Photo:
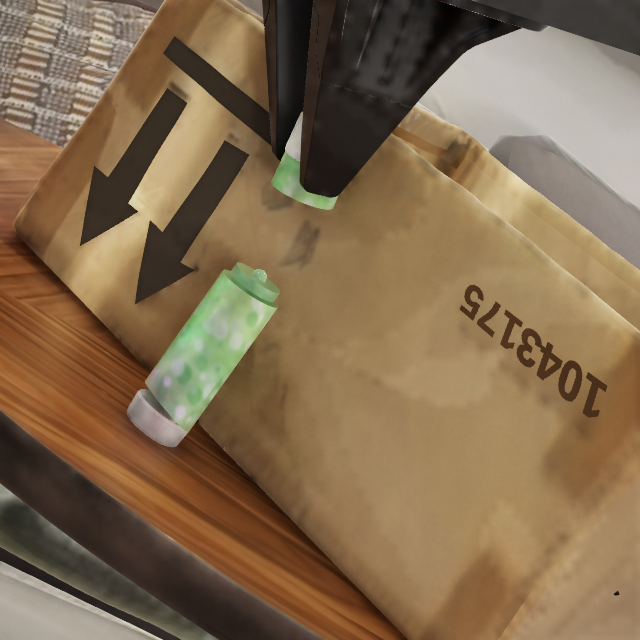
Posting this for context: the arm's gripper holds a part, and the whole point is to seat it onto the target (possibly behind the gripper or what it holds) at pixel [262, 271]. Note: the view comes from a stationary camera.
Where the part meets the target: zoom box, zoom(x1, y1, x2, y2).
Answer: zoom(190, 130, 360, 300)
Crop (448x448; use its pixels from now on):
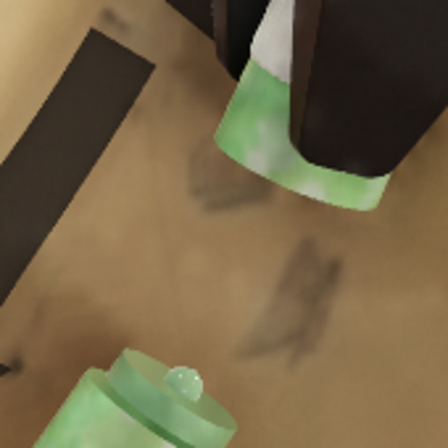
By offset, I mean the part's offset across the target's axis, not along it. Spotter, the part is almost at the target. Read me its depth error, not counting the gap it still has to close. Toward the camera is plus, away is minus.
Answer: -2.5 mm
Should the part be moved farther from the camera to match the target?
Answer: No
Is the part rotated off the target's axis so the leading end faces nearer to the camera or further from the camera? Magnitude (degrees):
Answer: further, 5°
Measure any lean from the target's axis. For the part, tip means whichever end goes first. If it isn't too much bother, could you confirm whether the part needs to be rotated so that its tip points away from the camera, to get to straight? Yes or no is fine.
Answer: No
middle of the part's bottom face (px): (295, 171)
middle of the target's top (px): (192, 372)
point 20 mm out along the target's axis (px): (296, 219)
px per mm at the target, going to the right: 9.4
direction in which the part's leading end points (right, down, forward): [-0.40, 0.87, 0.29]
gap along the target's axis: 23.8 mm
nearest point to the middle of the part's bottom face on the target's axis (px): (316, 190)
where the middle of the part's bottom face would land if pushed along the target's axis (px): (171, 353)
